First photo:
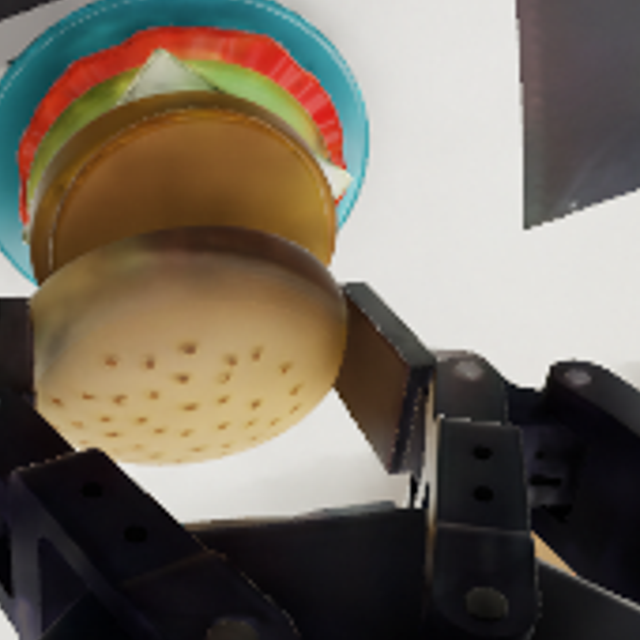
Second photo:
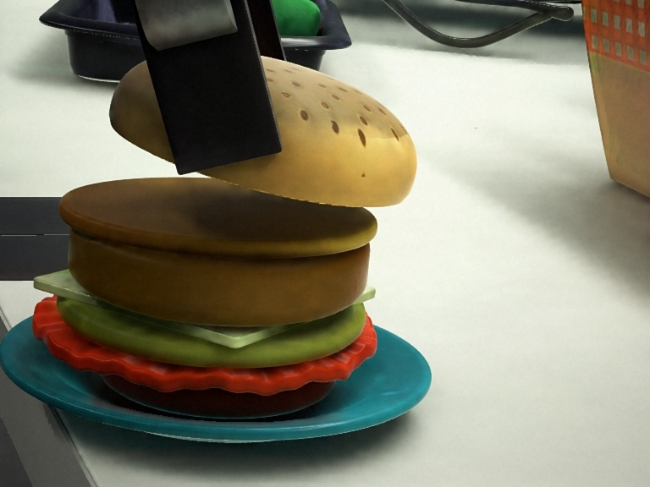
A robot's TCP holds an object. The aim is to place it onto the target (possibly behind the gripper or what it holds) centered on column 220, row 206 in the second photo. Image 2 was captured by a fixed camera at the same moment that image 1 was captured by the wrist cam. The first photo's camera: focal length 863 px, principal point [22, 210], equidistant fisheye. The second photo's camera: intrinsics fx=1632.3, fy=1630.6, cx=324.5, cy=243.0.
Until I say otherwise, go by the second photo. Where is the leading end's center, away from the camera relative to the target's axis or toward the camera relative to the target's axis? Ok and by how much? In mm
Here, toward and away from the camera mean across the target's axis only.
3.8 mm toward
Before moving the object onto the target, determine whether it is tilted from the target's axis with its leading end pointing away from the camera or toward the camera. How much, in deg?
0°
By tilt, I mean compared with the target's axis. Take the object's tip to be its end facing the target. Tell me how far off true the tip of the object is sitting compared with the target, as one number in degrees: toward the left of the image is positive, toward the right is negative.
10°
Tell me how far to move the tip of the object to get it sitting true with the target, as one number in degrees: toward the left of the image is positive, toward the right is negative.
-10°
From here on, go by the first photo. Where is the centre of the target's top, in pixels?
[190, 265]
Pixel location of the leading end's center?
[178, 333]
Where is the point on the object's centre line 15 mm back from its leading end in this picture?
[188, 396]
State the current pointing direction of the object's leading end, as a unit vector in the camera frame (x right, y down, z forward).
[-0.02, -0.73, 0.69]
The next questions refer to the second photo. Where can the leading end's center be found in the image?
[259, 160]
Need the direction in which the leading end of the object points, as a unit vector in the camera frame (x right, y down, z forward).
[-0.26, 0.94, 0.23]
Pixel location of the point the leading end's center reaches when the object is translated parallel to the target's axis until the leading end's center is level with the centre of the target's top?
[255, 212]
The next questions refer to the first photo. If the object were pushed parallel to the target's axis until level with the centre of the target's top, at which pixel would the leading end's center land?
[171, 294]
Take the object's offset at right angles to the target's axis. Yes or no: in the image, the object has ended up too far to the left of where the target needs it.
Yes
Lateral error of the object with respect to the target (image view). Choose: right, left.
Left
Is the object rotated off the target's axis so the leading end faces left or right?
Right
